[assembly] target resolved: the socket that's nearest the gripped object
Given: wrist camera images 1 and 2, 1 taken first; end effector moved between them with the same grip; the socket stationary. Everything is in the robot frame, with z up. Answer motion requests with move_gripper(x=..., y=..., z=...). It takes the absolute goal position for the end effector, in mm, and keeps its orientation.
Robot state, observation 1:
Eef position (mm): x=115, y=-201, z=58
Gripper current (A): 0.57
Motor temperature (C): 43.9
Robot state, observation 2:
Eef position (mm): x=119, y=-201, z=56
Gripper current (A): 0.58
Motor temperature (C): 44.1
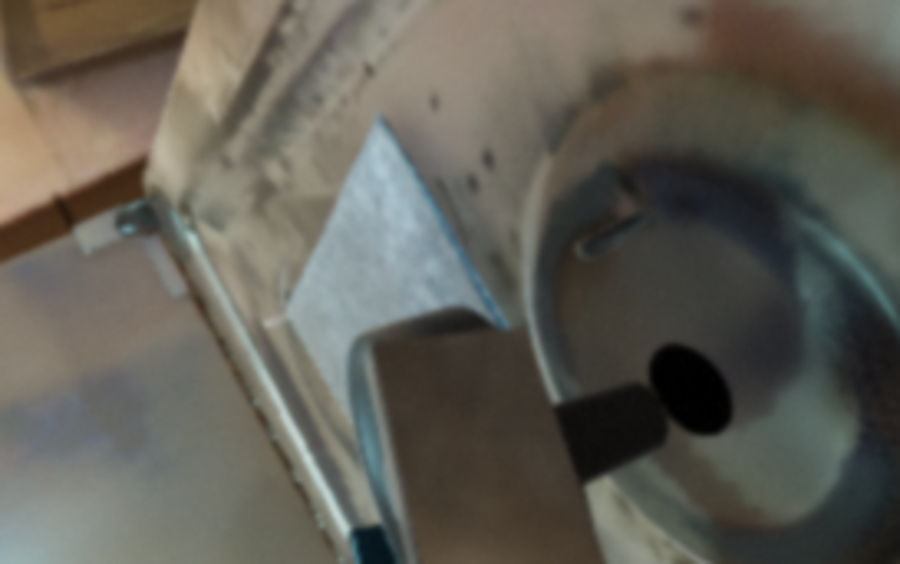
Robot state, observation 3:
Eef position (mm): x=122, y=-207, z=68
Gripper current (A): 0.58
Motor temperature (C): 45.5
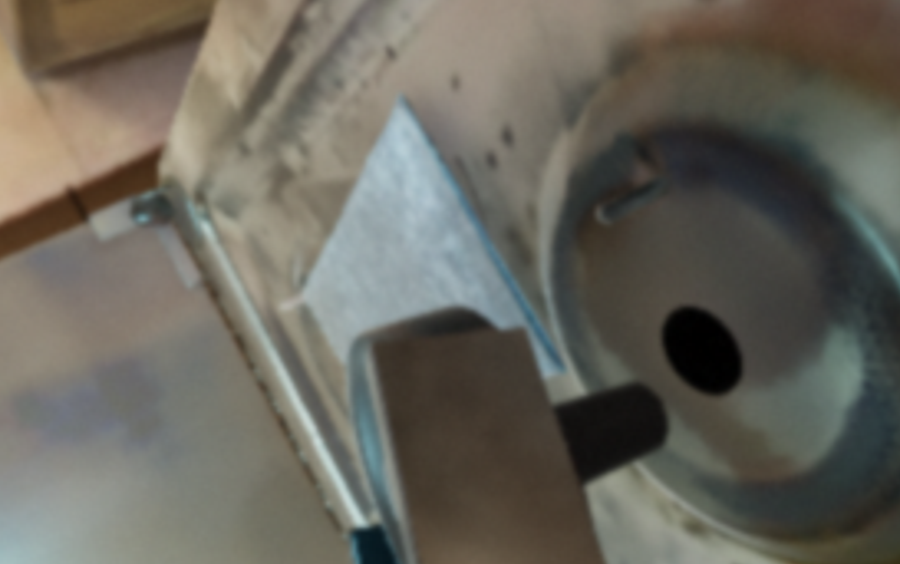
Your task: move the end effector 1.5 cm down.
move_gripper(x=122, y=-207, z=53)
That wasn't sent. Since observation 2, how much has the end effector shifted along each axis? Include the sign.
x=3, y=-6, z=12
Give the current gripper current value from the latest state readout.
0.58 A
